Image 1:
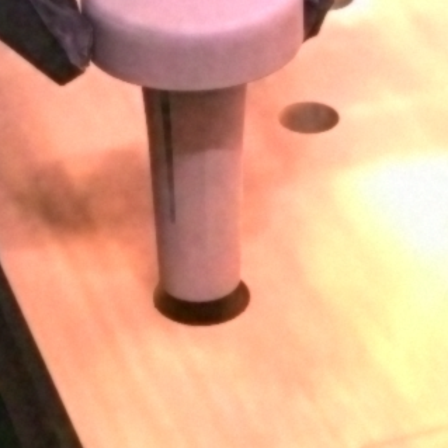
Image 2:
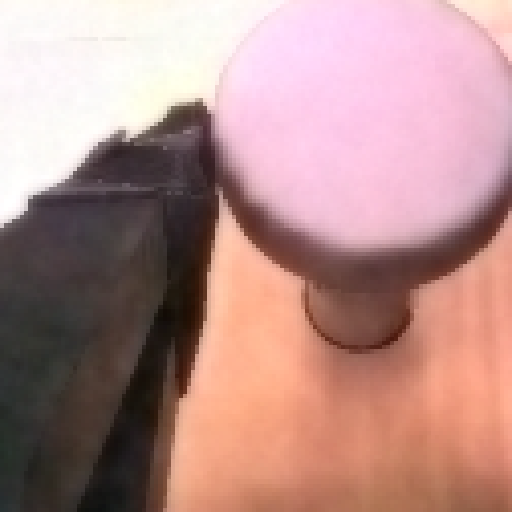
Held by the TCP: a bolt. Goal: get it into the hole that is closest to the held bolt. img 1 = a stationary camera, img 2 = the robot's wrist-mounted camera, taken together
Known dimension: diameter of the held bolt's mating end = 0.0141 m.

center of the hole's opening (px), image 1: (201, 296)
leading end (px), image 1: (199, 279)
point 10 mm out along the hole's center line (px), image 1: (200, 247)
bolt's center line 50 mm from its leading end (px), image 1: (192, 13)
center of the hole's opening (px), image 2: (359, 295)
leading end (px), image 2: (357, 300)
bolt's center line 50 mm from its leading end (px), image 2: (368, 131)
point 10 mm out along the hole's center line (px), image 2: (360, 267)
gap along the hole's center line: 2.3 mm
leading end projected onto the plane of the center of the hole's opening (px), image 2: (357, 306)
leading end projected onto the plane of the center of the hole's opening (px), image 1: (200, 290)

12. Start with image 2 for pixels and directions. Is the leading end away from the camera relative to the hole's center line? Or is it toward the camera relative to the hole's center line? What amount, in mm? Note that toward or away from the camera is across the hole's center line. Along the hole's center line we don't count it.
toward, 1.7 mm

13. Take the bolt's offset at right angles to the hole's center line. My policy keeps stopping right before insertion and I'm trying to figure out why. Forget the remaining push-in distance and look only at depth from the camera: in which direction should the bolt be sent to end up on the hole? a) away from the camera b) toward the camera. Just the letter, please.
a

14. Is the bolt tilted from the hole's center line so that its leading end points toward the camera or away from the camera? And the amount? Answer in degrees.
away, 1°
